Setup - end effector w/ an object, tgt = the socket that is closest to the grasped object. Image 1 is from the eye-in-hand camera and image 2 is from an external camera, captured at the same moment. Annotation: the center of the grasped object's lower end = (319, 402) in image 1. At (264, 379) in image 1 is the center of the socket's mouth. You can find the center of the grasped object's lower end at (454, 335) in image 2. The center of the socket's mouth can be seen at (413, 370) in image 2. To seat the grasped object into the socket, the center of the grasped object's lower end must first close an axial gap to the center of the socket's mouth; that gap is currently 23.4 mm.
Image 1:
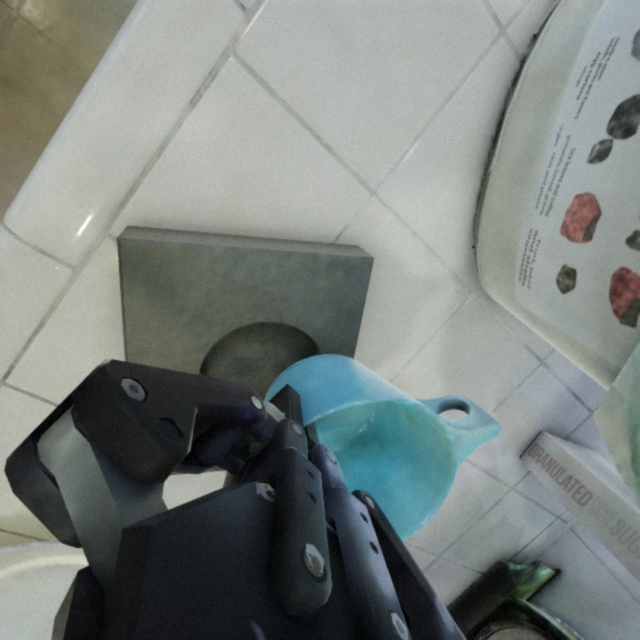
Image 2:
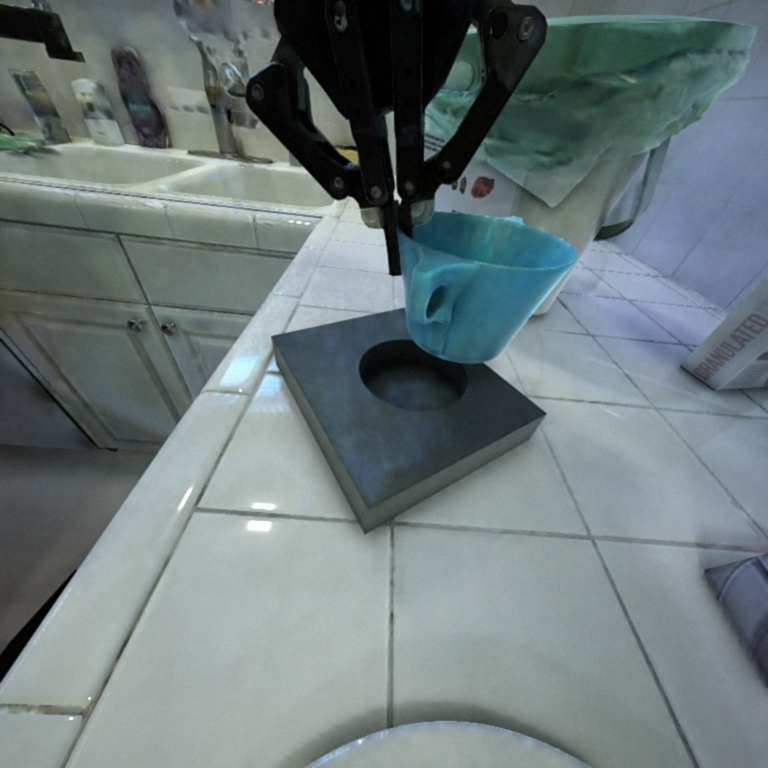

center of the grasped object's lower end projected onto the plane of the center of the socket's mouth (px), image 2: (446, 361)
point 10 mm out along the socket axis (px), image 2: (415, 359)
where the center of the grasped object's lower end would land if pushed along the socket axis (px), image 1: (310, 380)
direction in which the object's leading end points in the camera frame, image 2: [-0.10, 0.74, 0.67]
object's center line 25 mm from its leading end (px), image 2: (464, 302)
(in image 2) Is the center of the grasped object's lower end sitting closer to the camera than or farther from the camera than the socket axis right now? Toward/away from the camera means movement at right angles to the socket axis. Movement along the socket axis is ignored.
farther
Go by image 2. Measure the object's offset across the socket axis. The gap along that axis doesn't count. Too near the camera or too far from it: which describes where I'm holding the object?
Too far from it.
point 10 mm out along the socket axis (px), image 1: (266, 388)
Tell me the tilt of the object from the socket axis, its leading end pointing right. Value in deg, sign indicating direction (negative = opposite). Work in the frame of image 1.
0
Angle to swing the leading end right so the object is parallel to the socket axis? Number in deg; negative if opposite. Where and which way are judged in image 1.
0
